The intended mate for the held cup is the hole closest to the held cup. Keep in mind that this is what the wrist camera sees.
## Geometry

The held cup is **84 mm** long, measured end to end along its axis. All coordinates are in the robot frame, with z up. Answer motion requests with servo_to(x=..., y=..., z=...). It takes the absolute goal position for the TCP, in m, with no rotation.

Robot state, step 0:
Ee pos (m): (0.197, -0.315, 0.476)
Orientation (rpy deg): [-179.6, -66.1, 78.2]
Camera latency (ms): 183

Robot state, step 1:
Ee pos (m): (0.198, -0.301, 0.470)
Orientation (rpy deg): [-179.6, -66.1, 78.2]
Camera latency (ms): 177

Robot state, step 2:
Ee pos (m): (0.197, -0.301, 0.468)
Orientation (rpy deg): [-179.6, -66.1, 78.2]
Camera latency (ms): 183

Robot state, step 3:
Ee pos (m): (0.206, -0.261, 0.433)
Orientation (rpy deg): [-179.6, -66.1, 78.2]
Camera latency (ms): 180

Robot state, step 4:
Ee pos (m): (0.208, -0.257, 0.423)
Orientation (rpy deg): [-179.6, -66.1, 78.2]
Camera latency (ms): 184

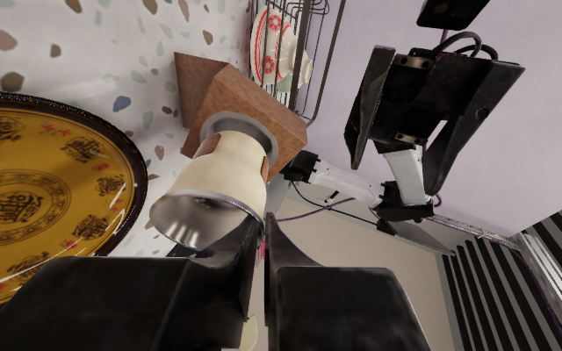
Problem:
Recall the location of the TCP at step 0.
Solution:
(0.197, -0.315, 0.476)

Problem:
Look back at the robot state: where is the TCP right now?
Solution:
(0.208, -0.257, 0.423)
